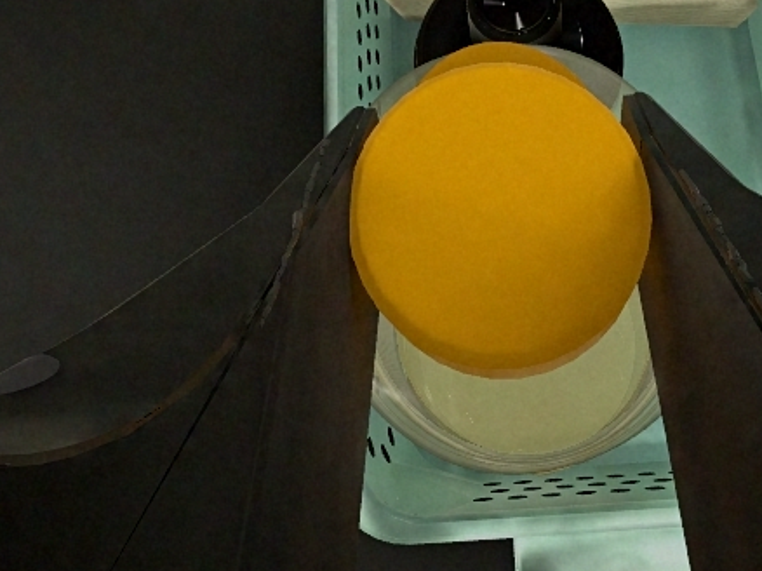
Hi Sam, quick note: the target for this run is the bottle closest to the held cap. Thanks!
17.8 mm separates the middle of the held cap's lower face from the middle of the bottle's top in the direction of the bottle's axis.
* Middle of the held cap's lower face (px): [502, 231]
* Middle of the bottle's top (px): [497, 130]
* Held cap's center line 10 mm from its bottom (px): [499, 213]
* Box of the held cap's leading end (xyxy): [365, 99, 640, 379]
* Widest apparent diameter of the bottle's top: 194 px
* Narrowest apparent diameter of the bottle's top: 187 px
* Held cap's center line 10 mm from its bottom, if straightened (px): [498, 213]
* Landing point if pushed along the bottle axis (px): [506, 258]

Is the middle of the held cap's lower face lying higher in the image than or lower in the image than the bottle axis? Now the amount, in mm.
17.6 mm lower

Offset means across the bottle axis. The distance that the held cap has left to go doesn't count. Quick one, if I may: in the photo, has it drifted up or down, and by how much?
Down, 17.6 mm
